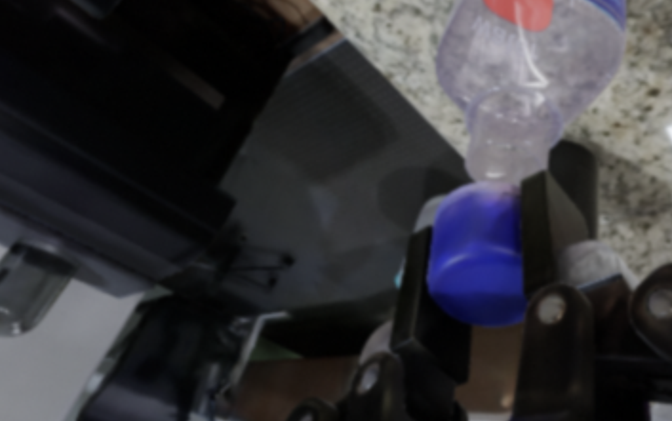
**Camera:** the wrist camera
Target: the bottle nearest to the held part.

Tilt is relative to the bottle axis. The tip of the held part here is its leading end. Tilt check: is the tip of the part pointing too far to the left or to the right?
left
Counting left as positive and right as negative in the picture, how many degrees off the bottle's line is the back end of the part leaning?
-6°
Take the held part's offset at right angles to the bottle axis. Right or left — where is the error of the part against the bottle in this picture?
Left
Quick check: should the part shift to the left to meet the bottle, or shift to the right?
It should shift to the right.
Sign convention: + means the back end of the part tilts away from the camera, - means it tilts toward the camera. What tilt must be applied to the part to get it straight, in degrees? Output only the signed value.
+14
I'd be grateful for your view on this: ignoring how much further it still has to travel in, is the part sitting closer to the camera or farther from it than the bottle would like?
closer
